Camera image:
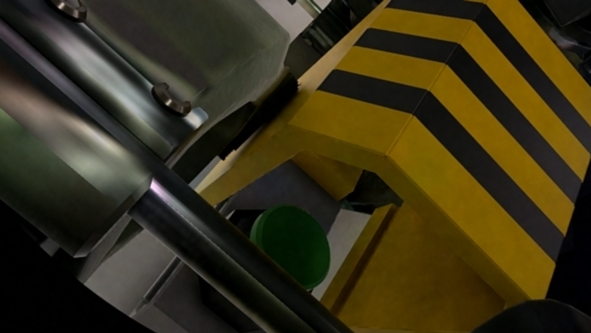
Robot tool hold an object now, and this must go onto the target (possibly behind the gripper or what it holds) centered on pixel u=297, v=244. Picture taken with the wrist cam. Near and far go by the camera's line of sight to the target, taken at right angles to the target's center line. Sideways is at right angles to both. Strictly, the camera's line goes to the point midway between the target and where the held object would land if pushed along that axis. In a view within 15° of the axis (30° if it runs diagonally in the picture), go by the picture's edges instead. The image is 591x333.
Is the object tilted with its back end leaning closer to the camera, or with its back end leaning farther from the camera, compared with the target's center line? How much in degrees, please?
15° closer
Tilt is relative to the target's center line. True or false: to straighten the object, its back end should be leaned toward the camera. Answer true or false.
false
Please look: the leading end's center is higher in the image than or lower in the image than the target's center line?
Higher
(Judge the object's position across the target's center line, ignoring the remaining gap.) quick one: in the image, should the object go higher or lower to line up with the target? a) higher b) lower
b
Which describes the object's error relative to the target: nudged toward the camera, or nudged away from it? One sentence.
It's nudged toward the camera.
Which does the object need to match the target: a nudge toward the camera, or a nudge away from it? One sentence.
It needs a nudge away from the camera.
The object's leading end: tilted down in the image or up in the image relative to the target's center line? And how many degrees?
7° up
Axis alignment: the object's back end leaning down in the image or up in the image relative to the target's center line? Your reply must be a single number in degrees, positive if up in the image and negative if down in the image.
-7
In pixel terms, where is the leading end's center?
(291, 214)
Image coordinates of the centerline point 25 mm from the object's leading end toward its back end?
(330, 199)
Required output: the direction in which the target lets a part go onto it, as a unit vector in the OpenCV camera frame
[-0.57, 0.45, 0.69]
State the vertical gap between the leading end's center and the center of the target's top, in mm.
10.0
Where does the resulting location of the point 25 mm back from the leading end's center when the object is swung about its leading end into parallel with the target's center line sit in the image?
(338, 181)
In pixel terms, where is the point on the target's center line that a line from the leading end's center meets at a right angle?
(314, 233)
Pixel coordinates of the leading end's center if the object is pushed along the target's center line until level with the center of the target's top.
(275, 226)
